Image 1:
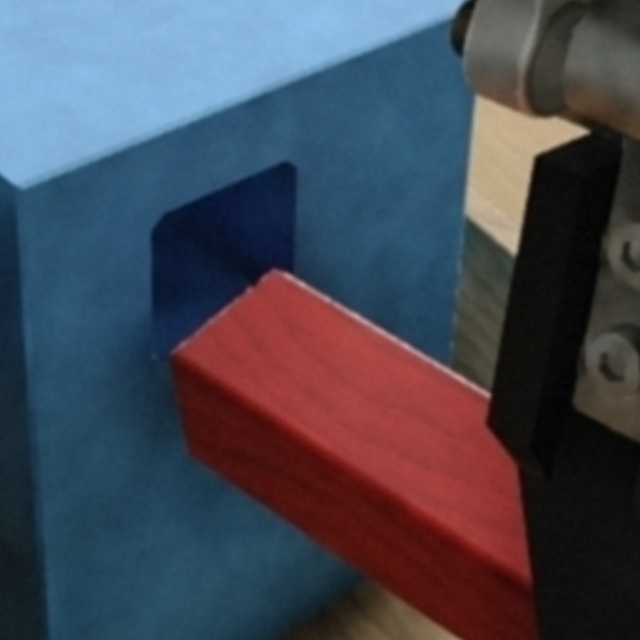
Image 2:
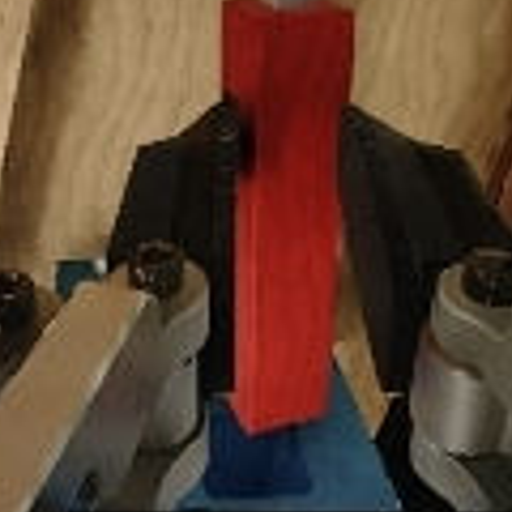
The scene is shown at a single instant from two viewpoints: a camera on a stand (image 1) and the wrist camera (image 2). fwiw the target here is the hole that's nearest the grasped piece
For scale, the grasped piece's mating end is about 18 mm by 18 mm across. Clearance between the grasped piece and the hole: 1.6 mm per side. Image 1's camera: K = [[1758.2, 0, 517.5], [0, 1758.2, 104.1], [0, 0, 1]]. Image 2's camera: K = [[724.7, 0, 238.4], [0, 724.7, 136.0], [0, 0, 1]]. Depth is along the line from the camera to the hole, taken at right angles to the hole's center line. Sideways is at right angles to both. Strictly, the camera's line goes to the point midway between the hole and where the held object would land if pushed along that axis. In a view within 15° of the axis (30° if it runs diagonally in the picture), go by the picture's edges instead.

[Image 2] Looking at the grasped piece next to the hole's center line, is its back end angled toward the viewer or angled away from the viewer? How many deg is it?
1 deg toward
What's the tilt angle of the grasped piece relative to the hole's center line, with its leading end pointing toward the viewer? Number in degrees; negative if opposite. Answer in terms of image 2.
-1
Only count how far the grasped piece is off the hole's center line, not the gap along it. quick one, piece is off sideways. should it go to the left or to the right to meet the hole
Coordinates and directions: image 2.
to the left
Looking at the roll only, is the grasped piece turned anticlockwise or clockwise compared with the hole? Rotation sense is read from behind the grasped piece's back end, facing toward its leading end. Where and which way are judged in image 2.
Anticlockwise
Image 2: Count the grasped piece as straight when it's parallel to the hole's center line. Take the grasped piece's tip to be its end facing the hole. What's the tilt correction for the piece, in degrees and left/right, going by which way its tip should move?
6° left
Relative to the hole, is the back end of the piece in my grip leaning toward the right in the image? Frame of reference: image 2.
No
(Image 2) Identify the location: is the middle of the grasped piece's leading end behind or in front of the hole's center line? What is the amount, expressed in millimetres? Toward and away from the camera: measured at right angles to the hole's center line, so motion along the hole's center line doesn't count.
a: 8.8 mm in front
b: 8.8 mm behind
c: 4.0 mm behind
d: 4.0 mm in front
b
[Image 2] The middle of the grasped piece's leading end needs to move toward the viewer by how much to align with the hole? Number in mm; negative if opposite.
8.8
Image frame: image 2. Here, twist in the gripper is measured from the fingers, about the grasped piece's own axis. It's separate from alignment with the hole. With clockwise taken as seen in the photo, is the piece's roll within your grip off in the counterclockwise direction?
Yes
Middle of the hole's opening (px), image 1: [225, 261]
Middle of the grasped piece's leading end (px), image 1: [227, 357]
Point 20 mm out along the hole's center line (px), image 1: [339, 344]
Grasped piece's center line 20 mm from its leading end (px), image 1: [356, 439]
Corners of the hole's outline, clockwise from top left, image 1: [150, 219], [297, 155], [292, 298], [152, 369]
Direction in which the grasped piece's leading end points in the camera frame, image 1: [-0.79, -0.39, 0.47]
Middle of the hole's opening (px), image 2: [251, 453]
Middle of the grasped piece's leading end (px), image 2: [271, 398]
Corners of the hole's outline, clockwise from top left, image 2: [192, 415], [290, 412], [316, 495], [204, 500]
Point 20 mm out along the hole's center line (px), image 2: [264, 372]
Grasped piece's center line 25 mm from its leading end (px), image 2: [275, 296]
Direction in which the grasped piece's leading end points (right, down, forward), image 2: [-0.01, 0.93, 0.37]
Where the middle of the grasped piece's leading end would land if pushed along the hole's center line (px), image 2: [267, 423]
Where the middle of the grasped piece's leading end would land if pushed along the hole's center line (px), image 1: [192, 329]
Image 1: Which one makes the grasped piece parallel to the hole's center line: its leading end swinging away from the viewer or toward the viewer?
Away
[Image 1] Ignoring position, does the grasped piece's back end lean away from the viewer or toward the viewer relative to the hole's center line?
Away
